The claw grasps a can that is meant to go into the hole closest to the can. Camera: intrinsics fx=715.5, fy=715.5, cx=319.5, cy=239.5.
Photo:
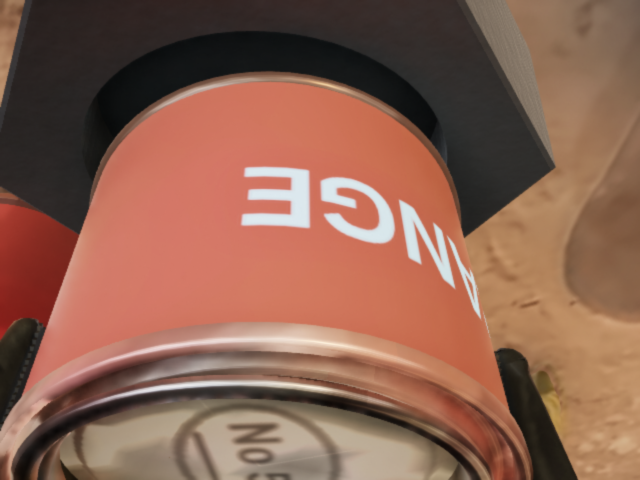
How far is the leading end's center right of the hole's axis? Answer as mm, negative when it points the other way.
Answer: +3.0
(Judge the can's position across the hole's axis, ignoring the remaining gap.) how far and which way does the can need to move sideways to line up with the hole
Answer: 3.0 mm left
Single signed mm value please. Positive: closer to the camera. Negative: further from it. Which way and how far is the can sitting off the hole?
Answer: 3.2
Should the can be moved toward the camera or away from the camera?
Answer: away from the camera
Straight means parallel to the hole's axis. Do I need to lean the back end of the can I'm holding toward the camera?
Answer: No.
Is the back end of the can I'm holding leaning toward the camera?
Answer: Yes.
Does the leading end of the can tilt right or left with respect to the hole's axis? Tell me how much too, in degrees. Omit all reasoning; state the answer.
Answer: right, 1 degree
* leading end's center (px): (277, 236)
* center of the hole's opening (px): (266, 174)
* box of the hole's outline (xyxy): [81, 30, 446, 267]
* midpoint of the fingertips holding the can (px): (272, 346)
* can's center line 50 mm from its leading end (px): (264, 434)
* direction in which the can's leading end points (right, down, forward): [0.00, -0.66, 0.75]
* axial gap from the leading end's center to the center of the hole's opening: 19.7 mm
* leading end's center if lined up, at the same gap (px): (262, 243)
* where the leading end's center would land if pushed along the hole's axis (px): (280, 166)
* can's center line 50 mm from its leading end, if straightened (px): (267, 467)
